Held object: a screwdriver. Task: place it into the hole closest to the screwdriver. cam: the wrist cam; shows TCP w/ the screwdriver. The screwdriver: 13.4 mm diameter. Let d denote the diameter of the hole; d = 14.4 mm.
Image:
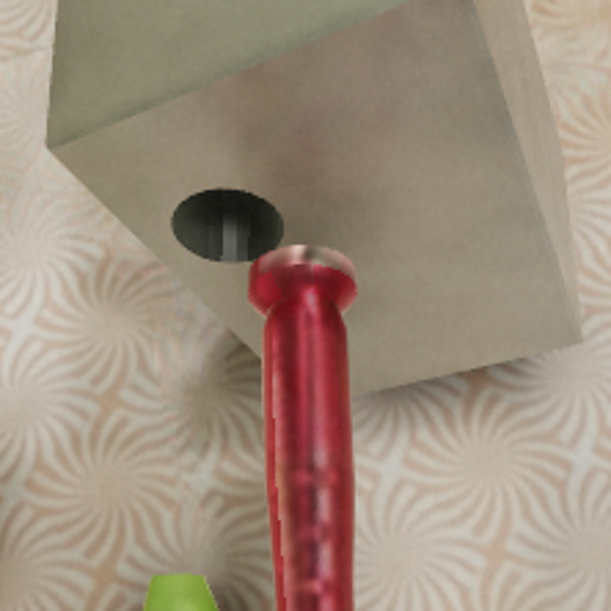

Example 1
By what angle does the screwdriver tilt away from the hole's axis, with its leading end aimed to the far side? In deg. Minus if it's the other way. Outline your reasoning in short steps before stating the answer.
Leading end at (301, 270)
30 mm back along its center line: (310, 500)
If it were straight, that would be at (304, 496)
The difference has a component of 4.6 px to the far side
At about 3.21 px/mm, that's 4.6 / 3.21 = 1.4 mm
Its tail end leans asin(1.4 / 30) = 3° that way, so its leading end points to the near side
=> -3
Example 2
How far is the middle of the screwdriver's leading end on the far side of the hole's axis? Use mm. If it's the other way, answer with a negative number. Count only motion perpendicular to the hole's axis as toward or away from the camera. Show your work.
Leading end at (301, 270), hole at (228, 228)
Gap along the axis ≈ 8.1 mm
Pushed straight in, it lands at (301, 214)
Its miss has a component of 15.1 px to the near side
Scale that way ≈ 5.23 px/mm
Offset = 15.1 / 5.23 = 2.9 mm
=> -2.9
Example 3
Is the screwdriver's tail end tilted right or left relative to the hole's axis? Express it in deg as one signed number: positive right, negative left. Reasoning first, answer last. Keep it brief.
Leading end at (301, 270)
30 mm back along its center line: (310, 500)
If it were straight, that would be at (304, 496)
The difference has a component of 6.9 px right
At about 8.67 px/mm, that's 6.9 / 8.67 = 0.8 mm
Its tail end leans asin(0.8 / 30) = 2° that way, so its leading end points left
=> +2
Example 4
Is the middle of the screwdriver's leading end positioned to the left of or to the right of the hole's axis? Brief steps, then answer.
Leading end at (301, 270), hole at (228, 228)
Gap along the axis ≈ 8.1 mm
Pushed straight in, it lands at (301, 214)
Its miss has a component of 72.9 px right
Scale that way ≈ 7.85 px/mm
Offset = 72.9 / 7.85 = 9.3 mm
=> Right
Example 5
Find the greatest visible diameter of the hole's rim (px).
113 px
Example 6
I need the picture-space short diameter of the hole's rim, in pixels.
74 px
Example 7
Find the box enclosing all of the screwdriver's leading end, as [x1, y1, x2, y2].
[247, 237, 356, 299]
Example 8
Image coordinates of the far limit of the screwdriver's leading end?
(299, 299)
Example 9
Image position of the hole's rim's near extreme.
(225, 188)
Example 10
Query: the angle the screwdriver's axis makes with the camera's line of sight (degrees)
57 degrees
